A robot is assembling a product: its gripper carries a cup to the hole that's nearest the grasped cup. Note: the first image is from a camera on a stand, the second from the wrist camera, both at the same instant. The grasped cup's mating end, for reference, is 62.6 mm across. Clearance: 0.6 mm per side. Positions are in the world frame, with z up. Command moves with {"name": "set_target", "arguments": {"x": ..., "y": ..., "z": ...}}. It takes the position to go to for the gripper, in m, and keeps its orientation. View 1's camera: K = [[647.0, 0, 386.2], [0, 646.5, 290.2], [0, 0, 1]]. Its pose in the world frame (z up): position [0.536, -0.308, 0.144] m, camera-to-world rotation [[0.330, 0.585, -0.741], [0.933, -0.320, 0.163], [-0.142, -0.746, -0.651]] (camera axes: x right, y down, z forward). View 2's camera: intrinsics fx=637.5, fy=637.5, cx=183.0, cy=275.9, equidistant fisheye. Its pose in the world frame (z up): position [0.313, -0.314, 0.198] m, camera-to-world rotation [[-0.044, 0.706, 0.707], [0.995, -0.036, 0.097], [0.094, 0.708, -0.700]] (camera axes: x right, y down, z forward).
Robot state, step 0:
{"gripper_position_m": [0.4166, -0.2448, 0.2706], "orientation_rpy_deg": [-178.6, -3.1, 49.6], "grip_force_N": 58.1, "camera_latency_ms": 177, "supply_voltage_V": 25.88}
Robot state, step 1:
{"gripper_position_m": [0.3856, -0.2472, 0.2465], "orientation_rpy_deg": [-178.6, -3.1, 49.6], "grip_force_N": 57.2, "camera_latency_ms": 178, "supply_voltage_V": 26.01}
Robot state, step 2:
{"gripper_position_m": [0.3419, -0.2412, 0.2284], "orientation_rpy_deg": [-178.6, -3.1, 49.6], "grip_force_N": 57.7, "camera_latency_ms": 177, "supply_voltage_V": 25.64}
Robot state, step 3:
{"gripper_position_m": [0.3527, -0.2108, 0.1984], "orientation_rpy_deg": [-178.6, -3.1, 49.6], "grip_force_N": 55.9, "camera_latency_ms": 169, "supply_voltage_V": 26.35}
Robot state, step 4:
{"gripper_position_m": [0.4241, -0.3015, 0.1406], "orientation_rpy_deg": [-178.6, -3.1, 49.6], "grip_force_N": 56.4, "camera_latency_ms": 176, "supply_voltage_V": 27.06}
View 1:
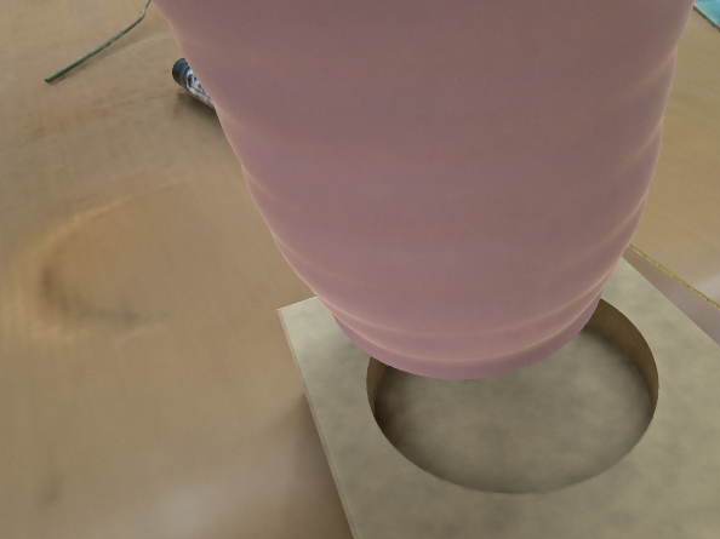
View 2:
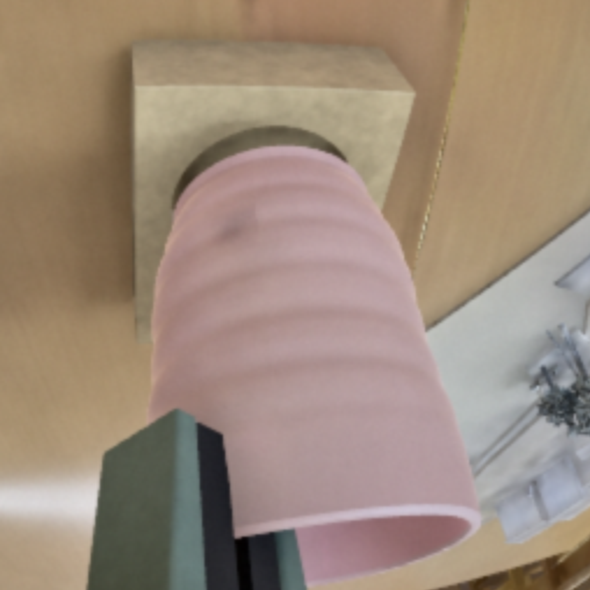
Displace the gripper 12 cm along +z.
{"name": "set_target", "arguments": {"x": 0.4241, "y": -0.3015, "z": 0.2606}}
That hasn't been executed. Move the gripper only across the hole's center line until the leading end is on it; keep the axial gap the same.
{"name": "set_target", "arguments": {"x": 0.4372, "y": -0.2977, "z": 0.1406}}
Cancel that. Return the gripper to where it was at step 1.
{"name": "set_target", "arguments": {"x": 0.3856, "y": -0.2472, "z": 0.2465}}
